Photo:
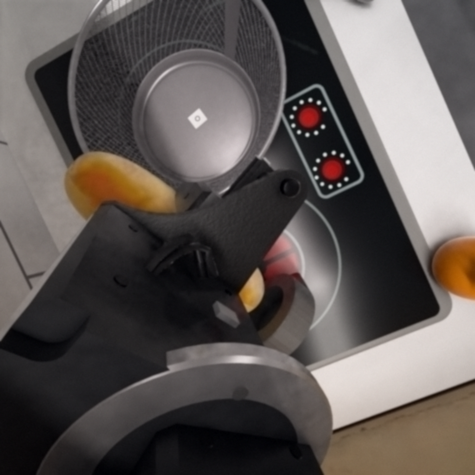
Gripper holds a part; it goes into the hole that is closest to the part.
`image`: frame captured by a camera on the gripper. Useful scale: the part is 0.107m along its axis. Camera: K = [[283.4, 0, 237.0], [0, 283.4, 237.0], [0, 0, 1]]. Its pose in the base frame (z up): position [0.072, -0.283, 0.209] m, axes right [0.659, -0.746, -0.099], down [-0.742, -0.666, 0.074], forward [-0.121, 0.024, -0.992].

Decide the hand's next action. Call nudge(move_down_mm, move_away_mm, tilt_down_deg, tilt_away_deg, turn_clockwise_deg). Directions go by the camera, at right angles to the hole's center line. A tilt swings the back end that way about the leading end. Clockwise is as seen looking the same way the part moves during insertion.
nudge(0.4, 0.2, 0, 1, 0)

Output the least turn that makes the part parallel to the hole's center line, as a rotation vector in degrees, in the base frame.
[-1, 0, 0]

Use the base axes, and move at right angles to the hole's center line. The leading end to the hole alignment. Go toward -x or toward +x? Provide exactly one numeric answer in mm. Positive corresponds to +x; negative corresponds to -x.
0

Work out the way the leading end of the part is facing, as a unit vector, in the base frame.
[0.00, -0.95, -0.31]
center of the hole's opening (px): (263, 308)
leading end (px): (255, 301)
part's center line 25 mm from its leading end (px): (220, 274)
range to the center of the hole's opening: 15.8 cm
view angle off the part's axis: 63°
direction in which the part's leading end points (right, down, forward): [0.74, 0.61, 0.28]
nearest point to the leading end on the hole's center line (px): (255, 301)
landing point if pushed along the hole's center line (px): (264, 307)
